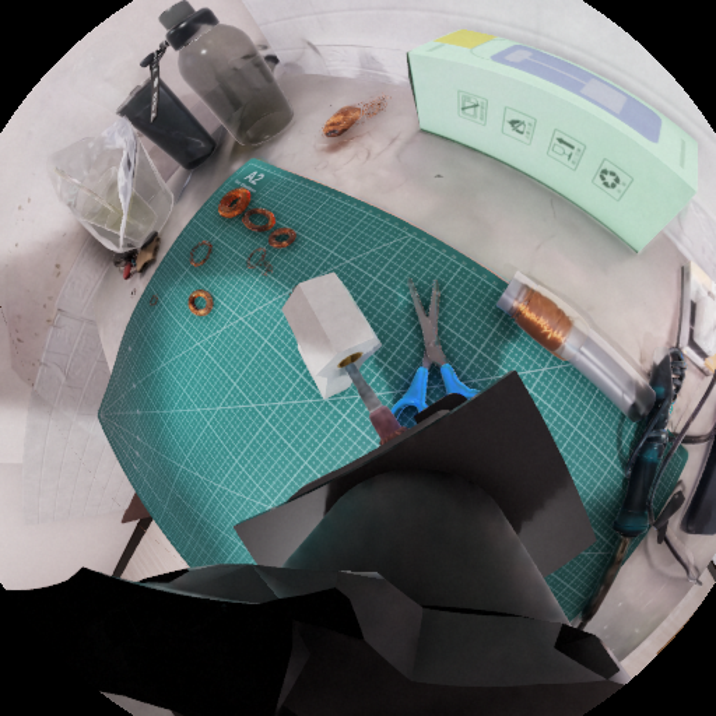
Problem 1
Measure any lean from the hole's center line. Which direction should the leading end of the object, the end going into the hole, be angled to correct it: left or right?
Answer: right

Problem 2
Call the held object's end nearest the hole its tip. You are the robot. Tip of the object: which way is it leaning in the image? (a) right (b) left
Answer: b

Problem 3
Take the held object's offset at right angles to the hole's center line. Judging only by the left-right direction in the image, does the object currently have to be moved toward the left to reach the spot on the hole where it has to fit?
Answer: No

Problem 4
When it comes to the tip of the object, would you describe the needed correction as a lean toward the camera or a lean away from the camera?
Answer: Away

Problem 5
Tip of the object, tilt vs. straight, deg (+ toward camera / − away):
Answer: 7°
